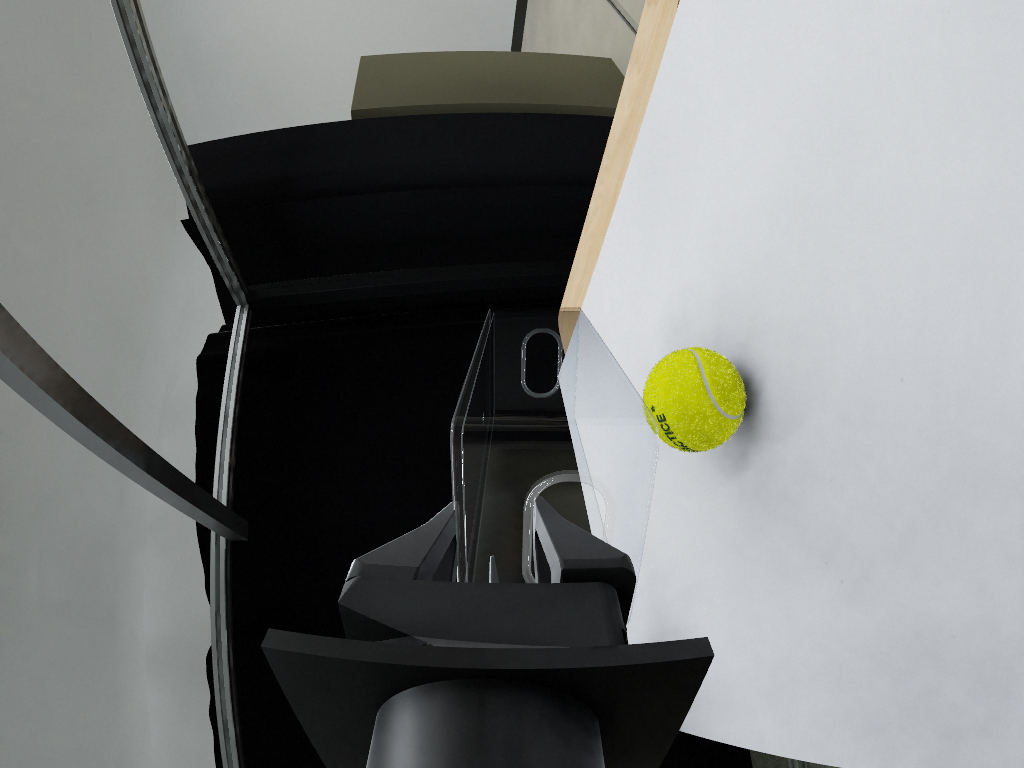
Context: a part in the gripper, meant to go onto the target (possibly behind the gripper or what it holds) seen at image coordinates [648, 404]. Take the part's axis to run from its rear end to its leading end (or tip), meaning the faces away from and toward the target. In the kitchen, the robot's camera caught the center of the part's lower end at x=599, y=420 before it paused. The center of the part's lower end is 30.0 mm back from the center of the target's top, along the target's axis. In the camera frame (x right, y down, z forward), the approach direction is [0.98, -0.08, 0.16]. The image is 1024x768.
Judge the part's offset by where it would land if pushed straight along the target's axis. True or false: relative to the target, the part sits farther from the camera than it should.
True
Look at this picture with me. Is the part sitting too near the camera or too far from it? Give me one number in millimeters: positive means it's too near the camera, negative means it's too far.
-8.3 mm
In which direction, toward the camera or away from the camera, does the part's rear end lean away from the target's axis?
Away
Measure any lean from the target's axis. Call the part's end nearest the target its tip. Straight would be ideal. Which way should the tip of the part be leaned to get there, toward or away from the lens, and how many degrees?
Away from the lens, 9°
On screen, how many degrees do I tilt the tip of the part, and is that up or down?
7°, up
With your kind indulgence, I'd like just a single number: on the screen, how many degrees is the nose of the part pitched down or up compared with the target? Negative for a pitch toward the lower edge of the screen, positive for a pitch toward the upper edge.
-7°
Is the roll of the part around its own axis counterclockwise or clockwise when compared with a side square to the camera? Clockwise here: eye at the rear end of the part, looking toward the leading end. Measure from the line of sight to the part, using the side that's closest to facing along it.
Clockwise
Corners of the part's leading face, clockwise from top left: x=579, y=305, x=662, y=427, x=628, y=631, x=574, y=417
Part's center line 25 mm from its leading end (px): x=558, y=419
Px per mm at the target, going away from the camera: 0.7
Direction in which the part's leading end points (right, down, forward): [1.00, 0.02, -0.01]
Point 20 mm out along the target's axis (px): x=618, y=407
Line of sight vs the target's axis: 66°
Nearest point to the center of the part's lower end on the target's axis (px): x=602, y=409
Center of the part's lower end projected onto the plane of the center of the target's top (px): x=644, y=415
